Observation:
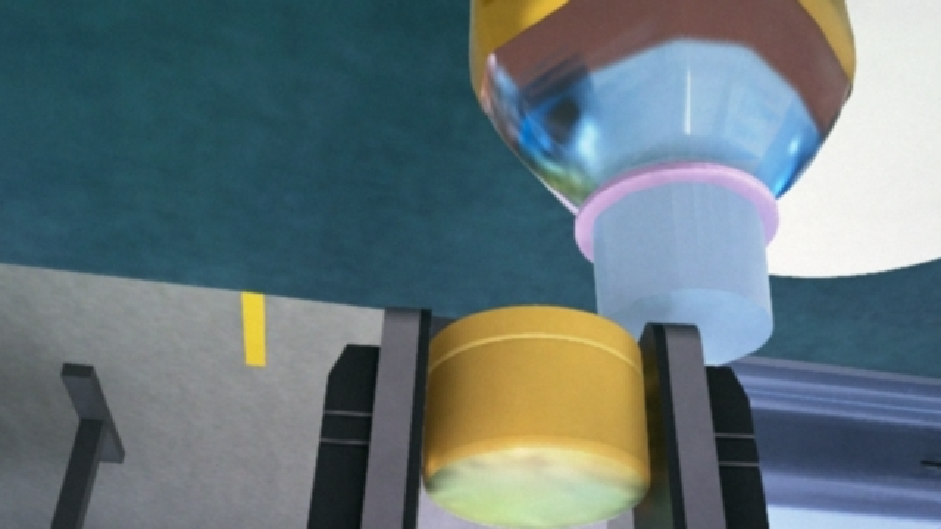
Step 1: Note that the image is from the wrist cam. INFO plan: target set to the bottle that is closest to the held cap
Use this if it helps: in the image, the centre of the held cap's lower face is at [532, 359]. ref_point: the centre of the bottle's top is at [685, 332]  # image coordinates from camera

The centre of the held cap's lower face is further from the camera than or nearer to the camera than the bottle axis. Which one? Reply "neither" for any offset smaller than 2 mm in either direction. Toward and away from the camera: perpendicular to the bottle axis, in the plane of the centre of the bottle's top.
Nearer
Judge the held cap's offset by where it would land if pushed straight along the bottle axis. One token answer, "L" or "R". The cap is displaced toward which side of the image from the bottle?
L
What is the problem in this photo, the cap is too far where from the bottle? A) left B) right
A
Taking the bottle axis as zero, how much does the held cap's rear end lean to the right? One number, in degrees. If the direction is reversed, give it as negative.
1
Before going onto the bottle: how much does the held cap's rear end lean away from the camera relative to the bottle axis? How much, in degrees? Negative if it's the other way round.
-1
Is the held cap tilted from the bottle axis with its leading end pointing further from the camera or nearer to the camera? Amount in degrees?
Further, 1°
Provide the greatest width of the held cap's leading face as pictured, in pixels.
215 px
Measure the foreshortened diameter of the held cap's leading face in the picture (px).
102 px
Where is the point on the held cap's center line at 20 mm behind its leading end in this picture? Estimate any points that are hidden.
[534, 487]
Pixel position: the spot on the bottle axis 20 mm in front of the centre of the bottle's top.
[696, 451]
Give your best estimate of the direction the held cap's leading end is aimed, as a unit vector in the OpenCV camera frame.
[0.02, -0.83, 0.56]
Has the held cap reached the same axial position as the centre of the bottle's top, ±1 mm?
No
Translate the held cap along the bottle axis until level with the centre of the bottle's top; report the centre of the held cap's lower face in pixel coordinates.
[532, 308]
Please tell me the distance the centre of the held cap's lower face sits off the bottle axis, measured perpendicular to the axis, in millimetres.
25.3 mm
